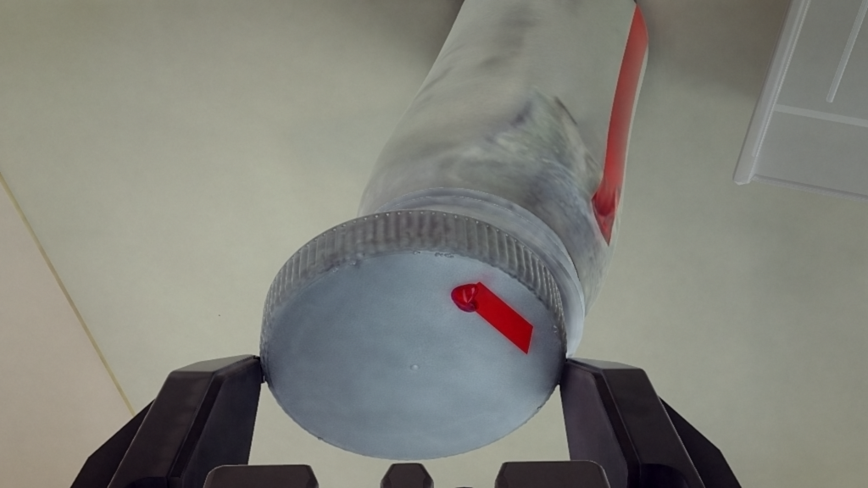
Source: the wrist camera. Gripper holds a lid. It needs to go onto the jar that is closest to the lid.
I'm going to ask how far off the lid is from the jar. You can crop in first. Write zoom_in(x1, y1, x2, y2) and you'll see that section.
zoom_in(240, 18, 710, 488)
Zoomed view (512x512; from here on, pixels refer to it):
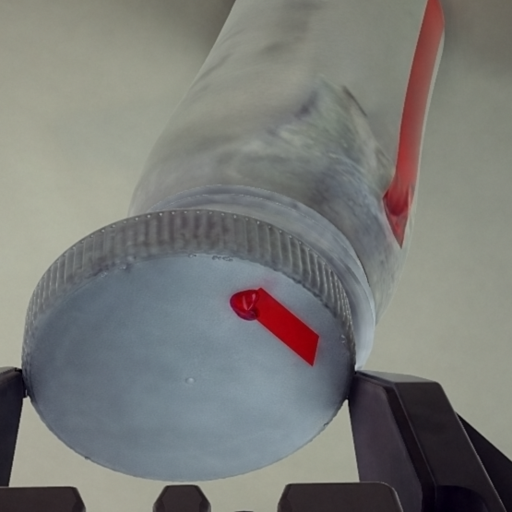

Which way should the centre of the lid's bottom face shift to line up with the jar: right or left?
Right

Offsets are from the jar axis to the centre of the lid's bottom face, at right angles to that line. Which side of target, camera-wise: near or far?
Near.

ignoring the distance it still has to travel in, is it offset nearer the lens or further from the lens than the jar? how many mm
nearer the lens, 4 mm

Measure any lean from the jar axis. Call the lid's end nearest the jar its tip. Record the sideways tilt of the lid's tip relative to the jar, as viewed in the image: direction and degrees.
Left, 16°

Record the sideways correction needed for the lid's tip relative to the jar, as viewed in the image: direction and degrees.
Right, 16°
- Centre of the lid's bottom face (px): (188, 336)
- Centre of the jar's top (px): (235, 321)
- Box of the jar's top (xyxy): [111, 213, 364, 412]
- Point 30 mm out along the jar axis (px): (187, 457)
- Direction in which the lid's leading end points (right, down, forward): [-0.03, -0.62, 0.78]
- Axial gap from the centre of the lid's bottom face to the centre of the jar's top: 11 mm
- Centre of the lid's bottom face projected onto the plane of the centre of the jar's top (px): (206, 292)
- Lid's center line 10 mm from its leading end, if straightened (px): (171, 381)
